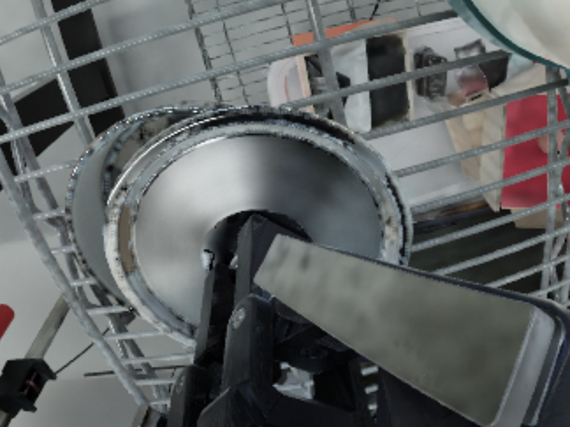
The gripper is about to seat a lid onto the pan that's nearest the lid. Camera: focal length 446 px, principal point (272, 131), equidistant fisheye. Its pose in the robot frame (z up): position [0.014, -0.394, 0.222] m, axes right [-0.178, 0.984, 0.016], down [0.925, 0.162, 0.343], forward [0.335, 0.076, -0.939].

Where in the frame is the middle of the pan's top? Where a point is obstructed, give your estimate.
(192, 240)

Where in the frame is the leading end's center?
(258, 250)

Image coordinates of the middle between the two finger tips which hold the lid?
(258, 260)

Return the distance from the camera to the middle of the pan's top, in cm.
16.1 cm

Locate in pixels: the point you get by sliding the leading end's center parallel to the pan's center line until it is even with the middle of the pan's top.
(258, 225)

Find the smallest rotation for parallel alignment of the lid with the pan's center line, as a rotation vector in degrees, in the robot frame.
[1, 0, 0]

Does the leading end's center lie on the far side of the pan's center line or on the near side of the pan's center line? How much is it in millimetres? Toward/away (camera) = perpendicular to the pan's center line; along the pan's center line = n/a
10 mm to the near side

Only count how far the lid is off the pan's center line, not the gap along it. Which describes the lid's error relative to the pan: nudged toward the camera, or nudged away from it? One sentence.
It's nudged toward the camera.

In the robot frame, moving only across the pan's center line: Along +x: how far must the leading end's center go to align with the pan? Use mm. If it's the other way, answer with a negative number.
11

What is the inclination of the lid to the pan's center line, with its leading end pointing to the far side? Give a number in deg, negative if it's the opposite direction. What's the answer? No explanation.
-0.3

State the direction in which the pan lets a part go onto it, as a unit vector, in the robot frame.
[0.00, 0.00, -1.00]

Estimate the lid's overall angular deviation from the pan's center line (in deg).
0.7
